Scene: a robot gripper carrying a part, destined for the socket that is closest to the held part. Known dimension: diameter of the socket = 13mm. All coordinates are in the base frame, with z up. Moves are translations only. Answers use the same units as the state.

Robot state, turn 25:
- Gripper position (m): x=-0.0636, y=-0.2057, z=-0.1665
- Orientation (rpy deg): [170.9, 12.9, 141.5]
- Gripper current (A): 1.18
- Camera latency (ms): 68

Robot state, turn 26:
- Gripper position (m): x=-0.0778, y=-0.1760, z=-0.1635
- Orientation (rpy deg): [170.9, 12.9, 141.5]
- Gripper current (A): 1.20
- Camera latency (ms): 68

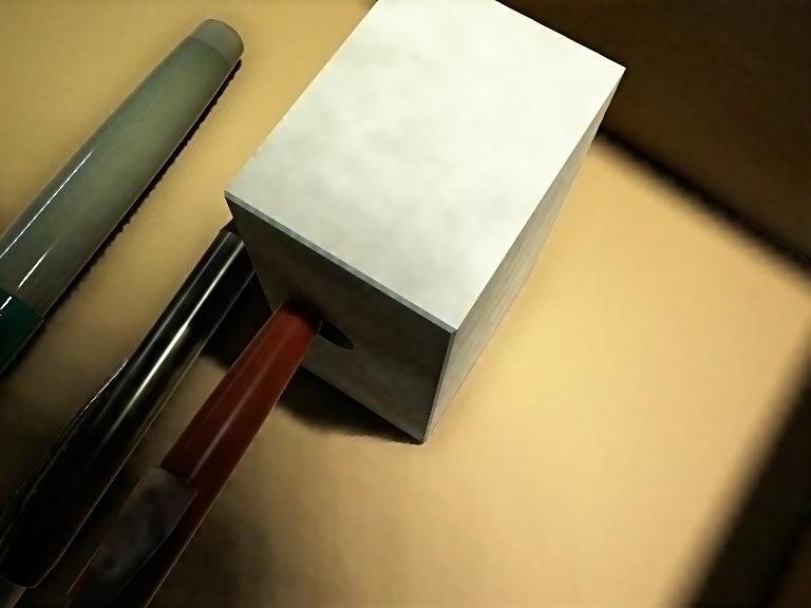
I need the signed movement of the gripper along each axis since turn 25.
x=-0.0142, y=0.0297, z=0.0030
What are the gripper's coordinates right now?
x=-0.0778, y=-0.1760, z=-0.1635
